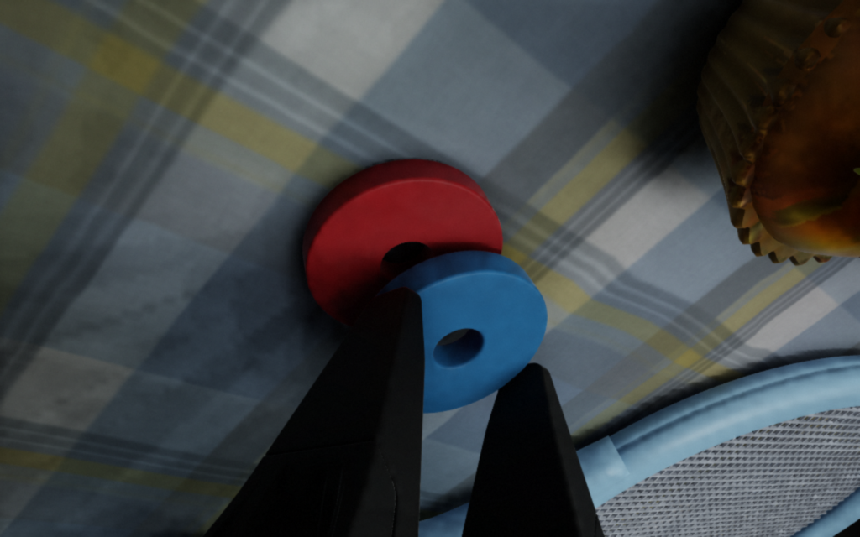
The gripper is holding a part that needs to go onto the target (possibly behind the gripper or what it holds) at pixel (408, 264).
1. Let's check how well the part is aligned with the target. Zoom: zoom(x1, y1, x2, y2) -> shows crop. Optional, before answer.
zoom(270, 90, 670, 490)
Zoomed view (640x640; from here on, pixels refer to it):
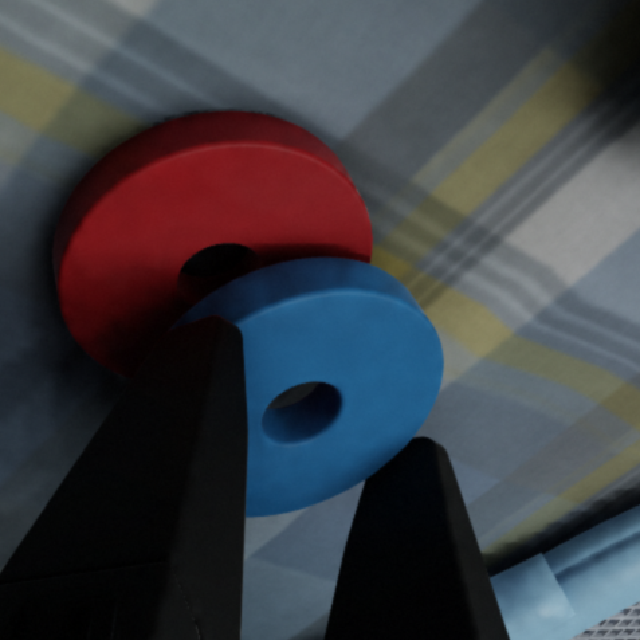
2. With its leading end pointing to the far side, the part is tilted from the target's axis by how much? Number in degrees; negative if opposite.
1
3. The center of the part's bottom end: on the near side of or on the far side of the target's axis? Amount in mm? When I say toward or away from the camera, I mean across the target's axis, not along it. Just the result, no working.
Far side, 18 mm
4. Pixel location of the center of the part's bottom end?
[283, 376]
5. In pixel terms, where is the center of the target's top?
[221, 279]
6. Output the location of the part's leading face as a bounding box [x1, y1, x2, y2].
[135, 255, 420, 479]
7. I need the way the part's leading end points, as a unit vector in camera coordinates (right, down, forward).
[-0.32, -0.61, 0.73]
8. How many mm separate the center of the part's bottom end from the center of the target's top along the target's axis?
5 mm
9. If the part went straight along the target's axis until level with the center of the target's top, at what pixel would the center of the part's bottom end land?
[274, 352]
